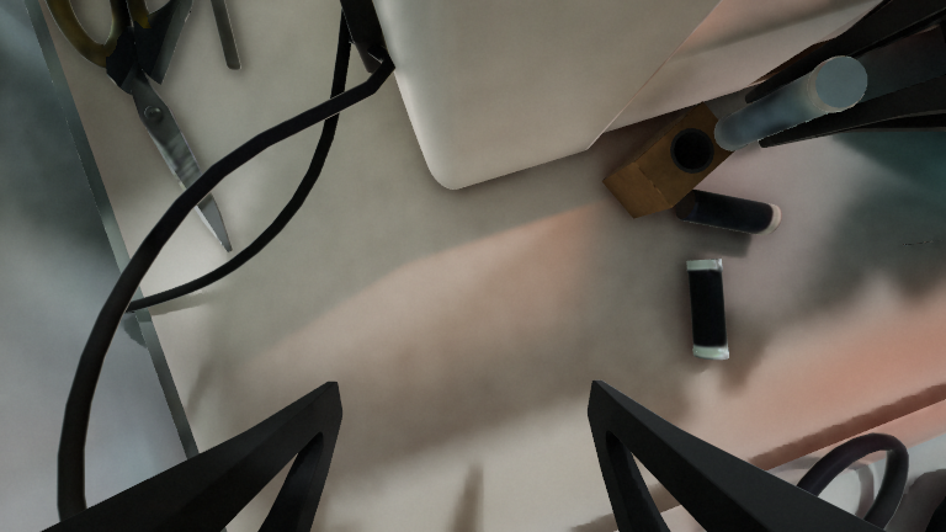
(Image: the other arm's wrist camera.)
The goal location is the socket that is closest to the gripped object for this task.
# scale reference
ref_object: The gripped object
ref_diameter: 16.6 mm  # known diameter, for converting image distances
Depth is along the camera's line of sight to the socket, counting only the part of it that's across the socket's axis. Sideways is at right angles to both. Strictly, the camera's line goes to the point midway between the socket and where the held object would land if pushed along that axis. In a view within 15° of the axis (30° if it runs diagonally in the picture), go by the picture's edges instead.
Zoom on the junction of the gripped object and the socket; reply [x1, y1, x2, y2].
[620, 0, 930, 310]
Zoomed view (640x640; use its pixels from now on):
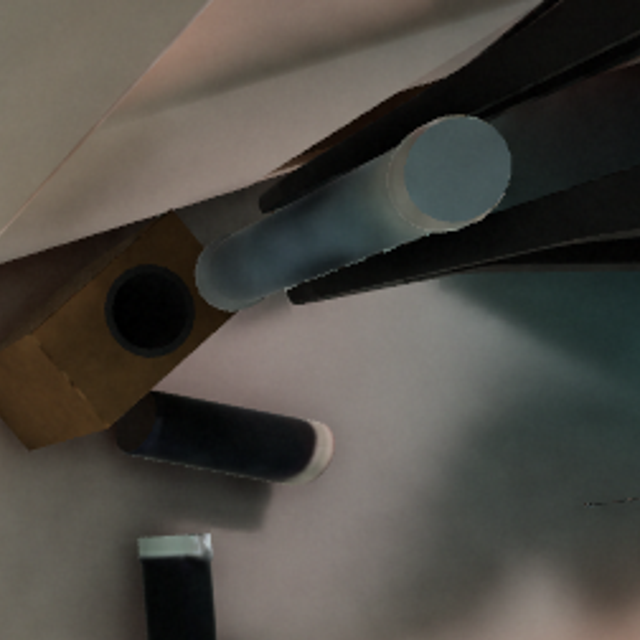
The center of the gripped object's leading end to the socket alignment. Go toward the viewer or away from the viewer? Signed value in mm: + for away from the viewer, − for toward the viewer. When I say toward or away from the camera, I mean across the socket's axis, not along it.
-3
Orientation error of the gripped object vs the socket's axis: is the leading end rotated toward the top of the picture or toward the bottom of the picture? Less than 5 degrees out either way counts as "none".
none
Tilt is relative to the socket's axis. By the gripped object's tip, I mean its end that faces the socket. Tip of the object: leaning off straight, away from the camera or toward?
Away
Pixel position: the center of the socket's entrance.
(149, 310)
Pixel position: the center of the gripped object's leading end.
(232, 273)
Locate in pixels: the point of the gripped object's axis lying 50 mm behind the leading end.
(455, 170)
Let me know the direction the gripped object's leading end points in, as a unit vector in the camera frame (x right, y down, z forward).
[0.05, -0.07, 1.00]
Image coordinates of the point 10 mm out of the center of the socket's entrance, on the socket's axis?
(178, 296)
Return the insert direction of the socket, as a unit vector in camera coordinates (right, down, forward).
[-0.06, 0.01, 1.00]
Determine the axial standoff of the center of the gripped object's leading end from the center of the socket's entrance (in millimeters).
22 mm
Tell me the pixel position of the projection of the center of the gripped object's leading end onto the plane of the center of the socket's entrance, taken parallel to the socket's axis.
(161, 308)
